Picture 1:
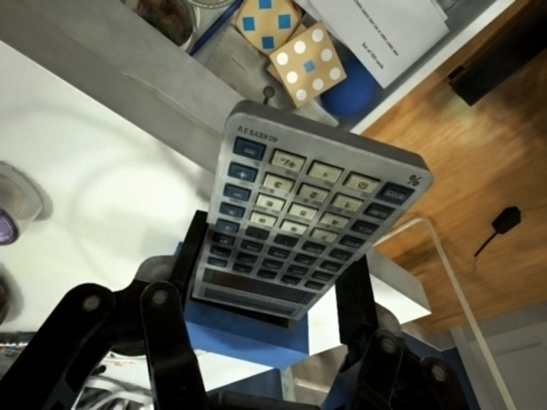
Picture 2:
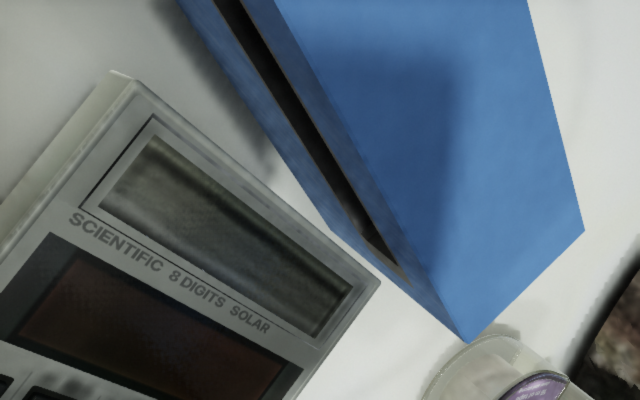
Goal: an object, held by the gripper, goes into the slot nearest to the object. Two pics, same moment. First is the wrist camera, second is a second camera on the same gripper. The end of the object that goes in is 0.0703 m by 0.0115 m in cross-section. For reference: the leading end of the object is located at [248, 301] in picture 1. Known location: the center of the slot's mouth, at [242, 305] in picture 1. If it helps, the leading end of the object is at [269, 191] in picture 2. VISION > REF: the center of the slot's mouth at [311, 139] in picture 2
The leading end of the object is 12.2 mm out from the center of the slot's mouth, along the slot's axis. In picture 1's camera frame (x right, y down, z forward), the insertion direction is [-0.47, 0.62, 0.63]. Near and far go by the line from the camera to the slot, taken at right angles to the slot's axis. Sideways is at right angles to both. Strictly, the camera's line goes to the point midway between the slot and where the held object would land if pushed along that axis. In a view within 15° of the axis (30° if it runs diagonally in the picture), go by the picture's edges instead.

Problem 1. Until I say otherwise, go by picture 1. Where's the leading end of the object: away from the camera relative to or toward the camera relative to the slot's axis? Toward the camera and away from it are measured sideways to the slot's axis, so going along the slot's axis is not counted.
toward
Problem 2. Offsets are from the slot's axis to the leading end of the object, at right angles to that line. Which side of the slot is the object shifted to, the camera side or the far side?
The camera side, 2.6 mm.
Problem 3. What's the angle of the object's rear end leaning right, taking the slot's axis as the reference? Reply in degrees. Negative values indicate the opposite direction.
-7
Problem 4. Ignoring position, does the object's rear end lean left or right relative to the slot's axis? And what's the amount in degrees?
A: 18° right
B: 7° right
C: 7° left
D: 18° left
C
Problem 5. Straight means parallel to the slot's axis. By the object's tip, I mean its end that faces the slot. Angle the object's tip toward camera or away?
toward
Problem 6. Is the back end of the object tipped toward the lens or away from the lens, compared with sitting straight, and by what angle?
Toward the lens, 10°
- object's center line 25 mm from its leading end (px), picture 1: [257, 284]
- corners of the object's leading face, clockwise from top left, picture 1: [196, 281], [299, 304], [299, 320], [191, 297]
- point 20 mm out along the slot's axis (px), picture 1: [255, 292]
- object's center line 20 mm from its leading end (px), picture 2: [200, 280]
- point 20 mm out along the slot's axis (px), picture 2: [228, 210]
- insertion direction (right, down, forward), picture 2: [0.74, -0.65, 0.16]
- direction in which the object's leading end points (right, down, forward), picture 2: [0.60, -0.79, 0.08]
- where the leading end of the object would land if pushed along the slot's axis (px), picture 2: [320, 147]
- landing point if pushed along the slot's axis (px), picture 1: [240, 308]
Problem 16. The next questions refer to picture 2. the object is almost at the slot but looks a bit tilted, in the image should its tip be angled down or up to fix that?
its tip should be angled down.
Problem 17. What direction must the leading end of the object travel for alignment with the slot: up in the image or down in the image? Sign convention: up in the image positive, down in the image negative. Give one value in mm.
+2.2
